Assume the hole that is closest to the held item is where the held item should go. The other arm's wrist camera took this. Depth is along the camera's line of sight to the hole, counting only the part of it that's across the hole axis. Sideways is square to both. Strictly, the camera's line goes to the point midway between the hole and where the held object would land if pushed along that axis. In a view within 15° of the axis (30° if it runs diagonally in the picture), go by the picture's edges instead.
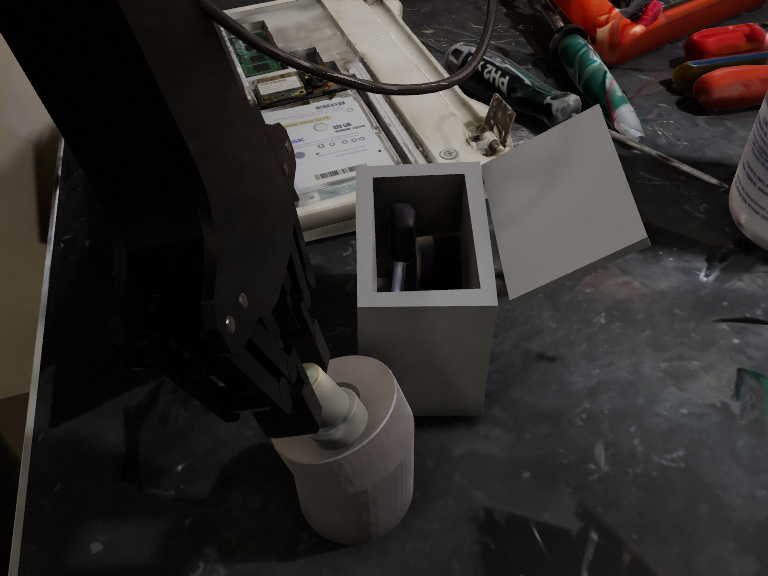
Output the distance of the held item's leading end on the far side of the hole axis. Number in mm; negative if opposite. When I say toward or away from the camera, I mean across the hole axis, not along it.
-15
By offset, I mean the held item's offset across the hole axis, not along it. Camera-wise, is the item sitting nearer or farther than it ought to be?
nearer
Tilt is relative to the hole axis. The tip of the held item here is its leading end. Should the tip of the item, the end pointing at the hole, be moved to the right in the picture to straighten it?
No
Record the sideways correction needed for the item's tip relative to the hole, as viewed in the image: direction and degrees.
Left, 3°
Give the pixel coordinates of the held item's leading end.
(340, 426)
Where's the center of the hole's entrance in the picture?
(331, 405)
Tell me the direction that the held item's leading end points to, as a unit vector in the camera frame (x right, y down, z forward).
[0.40, 0.73, 0.55]
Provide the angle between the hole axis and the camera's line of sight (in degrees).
49
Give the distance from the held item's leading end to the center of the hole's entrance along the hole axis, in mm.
3
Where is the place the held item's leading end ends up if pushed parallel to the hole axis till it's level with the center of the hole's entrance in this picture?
(344, 431)
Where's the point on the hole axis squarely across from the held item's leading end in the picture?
(328, 399)
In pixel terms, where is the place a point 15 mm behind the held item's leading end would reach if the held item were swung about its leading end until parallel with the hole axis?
(323, 397)
